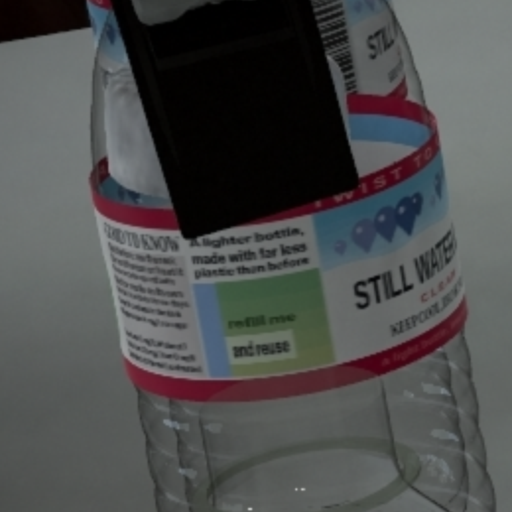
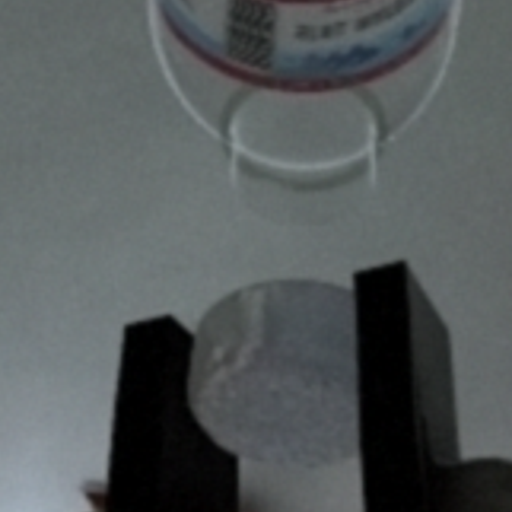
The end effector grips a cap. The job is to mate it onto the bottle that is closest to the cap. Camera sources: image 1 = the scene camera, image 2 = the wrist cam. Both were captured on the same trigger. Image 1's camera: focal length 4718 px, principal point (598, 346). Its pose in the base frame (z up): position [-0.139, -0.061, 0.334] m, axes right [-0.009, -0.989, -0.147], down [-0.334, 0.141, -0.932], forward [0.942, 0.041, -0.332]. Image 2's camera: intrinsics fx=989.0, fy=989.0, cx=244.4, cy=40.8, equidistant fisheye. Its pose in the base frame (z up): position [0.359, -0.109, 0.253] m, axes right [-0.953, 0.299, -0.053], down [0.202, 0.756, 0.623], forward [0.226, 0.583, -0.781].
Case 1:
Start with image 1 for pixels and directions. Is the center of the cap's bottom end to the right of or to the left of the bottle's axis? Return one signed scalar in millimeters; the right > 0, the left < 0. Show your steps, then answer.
Leading end at (230, 165), bottle at (290, 399)
Gap along the axis ≈ 29.6 mm
Pushed straight on, it lands at (273, 399)
Its miss has a component of 17.5 px to the left
Scale that way ≈ 8.41 px/mm
Offset = 17.5 / 8.41 = 2.1 mm
So: -2.1
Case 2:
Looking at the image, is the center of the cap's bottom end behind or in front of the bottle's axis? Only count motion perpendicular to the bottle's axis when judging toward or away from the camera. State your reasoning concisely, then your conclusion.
Image 1: leading end at (230, 165), bottle at (290, 399)
Image 2: leading end at (298, 347), bottle at (303, 180)
Let g be the gap along the axis, d the offset away from image 1's camera, and s the offset to the right in image 1
s ≈ -2.1 mm
In image 1 it looks 28.2 mm out along the axis: 0.94 g + 0.33 d = 28.2
In image 2 it looks -0.2 mm across the axis (right is positive): -0.93 d - 0.38 s = -0.2
Solving: g = 29.6 mm, d = 1.1 mm
So: Behind
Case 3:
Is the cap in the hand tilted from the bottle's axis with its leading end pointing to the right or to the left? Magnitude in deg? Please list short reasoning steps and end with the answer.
Leading end at (230, 165)
10 mm back along its center line: (224, 83)
If it were straight, that would be at (215, 84)
The difference has a component of 9.2 px to the right
At about 8.6 px/mm, that's 9.2 / 8.6 = 1.1 mm
Its rear end leans asin(1.1 / 10) = 6° that way, so its leading end points to the left
So: 6° left
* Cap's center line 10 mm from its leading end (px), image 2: (293, 405)
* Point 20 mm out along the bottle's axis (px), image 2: (301, 282)
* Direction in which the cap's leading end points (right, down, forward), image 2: [0.09, -0.54, 0.84]
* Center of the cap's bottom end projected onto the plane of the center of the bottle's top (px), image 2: (301, 190)
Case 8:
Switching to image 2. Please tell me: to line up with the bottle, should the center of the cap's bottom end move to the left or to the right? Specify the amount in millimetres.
0.2 mm right
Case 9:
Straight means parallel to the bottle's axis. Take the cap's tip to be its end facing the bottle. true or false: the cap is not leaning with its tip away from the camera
false
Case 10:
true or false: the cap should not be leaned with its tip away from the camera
true
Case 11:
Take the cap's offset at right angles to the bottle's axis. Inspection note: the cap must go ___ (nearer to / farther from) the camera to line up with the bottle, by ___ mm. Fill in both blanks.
Nearer to, 2.3 mm
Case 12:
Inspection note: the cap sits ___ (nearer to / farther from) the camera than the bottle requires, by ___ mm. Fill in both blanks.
Farther from, 2.3 mm
